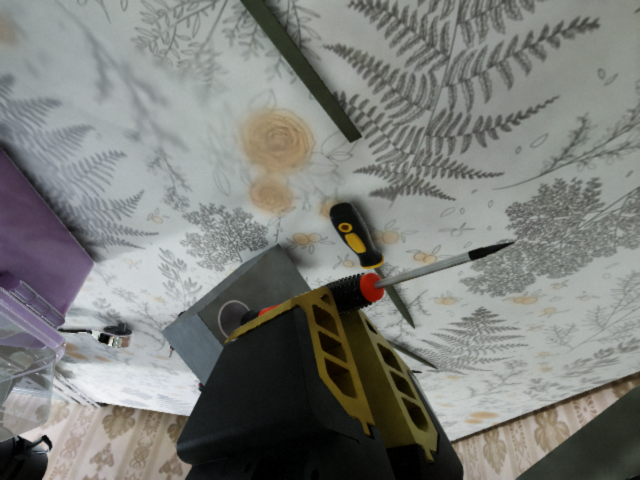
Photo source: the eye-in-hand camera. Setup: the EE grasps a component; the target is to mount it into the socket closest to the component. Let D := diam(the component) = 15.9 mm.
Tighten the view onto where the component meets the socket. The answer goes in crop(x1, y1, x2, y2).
crop(170, 290, 270, 390)
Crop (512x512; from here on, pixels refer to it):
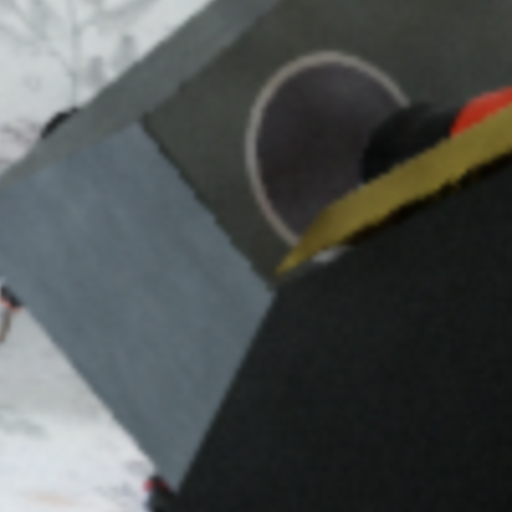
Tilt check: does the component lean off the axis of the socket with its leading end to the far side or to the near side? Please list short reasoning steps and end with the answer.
Leading end at (418, 178)
10 mm back along its center line: (465, 164)
If it were straight, that would be at (475, 156)
The difference has a component of 12.0 px to the near side
At about 7.41 px/mm, that's 12.0 / 7.41 = 1.6 mm
Its rear end leans asin(1.6 / 10) = 9° that way, so its leading end points to the far side
=> Far side
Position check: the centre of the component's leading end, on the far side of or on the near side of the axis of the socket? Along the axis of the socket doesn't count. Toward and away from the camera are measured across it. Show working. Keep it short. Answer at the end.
Leading end at (418, 178), socket at (340, 156)
Gap along the axis ≈ 9.7 mm
Pushed straight in, it lands at (366, 199)
Its miss has a component of 9.9 px to the far side
Scale that way ≈ 7.43 px/mm
Offset = 9.9 / 7.43 = 1.3 mm
=> Far side
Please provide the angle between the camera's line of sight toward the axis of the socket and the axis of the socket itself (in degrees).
37 degrees
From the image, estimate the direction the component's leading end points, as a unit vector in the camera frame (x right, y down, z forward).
[-0.62, 0.32, 0.71]
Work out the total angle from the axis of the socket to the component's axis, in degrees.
9 degrees
